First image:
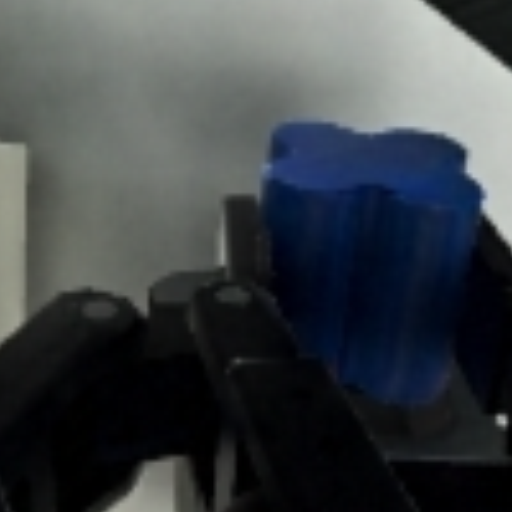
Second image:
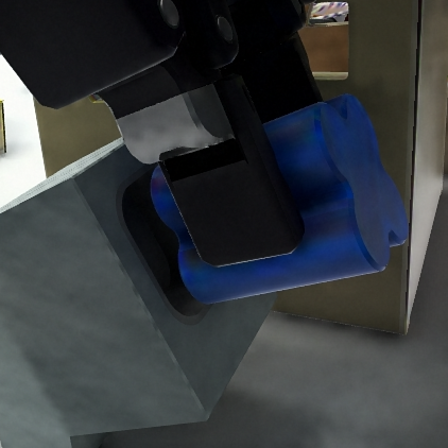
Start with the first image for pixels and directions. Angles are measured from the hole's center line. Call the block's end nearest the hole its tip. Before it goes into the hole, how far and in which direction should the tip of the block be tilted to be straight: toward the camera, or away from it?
3.6° away from the camera
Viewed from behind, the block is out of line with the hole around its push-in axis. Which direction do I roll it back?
Counterclockwise
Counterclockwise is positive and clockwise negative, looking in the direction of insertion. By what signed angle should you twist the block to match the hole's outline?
+9.6°
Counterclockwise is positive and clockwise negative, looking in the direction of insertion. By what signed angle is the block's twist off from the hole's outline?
-9.6°
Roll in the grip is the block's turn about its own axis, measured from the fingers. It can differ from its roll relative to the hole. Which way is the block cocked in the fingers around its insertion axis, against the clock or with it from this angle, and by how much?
With the clock, 7.4°
